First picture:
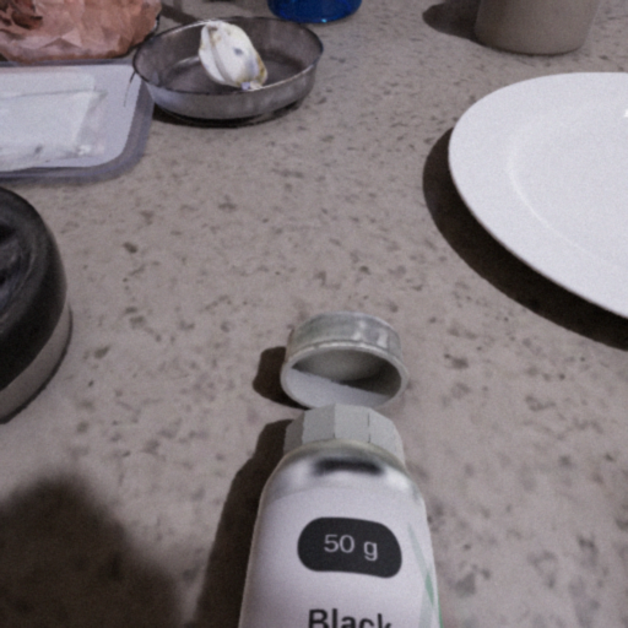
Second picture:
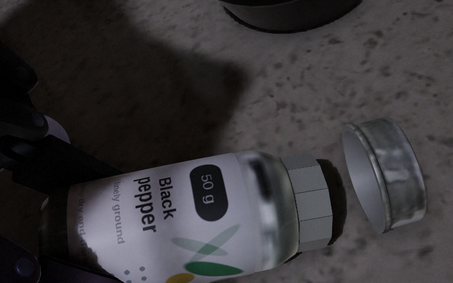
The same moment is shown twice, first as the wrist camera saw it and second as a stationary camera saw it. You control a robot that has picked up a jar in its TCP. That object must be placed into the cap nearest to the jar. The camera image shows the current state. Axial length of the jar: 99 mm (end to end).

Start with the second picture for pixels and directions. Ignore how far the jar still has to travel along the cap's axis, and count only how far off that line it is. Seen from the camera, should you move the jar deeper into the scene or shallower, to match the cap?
Shallower

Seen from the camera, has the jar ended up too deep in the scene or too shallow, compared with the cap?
Too deep

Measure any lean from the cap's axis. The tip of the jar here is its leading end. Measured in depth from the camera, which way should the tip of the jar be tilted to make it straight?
Toward the camera

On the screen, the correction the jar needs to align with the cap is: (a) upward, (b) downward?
(a) upward

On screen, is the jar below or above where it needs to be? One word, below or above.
below

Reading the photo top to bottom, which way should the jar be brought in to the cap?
Toward the top

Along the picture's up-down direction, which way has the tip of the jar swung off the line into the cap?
Downward

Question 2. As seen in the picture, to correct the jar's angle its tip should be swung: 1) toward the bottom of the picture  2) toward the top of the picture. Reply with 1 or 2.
2

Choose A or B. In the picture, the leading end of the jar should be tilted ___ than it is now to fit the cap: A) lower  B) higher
B
